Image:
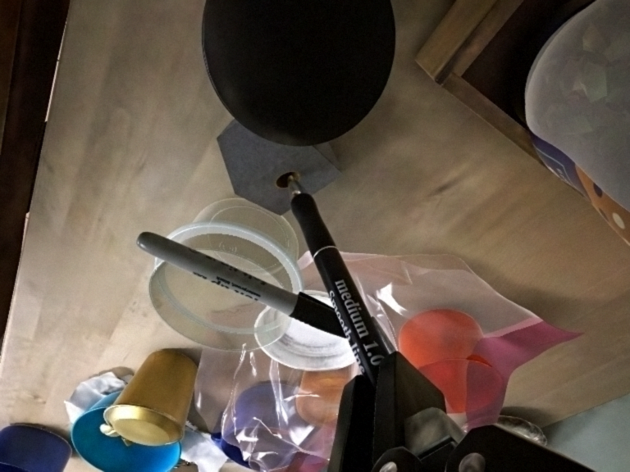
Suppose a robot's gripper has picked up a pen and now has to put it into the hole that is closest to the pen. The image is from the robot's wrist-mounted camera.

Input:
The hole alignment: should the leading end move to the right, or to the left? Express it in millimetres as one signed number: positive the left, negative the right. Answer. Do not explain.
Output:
1.6

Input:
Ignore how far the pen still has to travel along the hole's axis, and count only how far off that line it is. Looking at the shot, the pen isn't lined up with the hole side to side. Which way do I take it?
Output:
Left

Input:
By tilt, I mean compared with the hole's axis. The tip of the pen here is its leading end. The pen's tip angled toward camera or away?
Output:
away

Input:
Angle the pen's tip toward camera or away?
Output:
toward

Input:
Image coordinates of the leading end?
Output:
(290, 177)

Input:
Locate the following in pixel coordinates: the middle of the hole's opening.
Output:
(287, 180)

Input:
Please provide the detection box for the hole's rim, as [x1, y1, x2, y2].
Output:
[276, 171, 299, 187]

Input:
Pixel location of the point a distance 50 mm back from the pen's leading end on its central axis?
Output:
(324, 251)

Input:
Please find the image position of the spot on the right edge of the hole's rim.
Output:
(299, 175)

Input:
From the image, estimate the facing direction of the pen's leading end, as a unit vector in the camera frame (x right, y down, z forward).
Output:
[-0.32, -0.71, 0.62]

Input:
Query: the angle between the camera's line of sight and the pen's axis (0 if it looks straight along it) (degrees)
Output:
41 degrees

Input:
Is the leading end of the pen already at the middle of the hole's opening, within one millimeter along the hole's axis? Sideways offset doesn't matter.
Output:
yes

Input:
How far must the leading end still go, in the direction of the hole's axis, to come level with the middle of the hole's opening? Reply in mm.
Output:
0.4 mm

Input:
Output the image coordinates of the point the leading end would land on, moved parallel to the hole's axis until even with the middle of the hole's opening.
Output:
(290, 176)
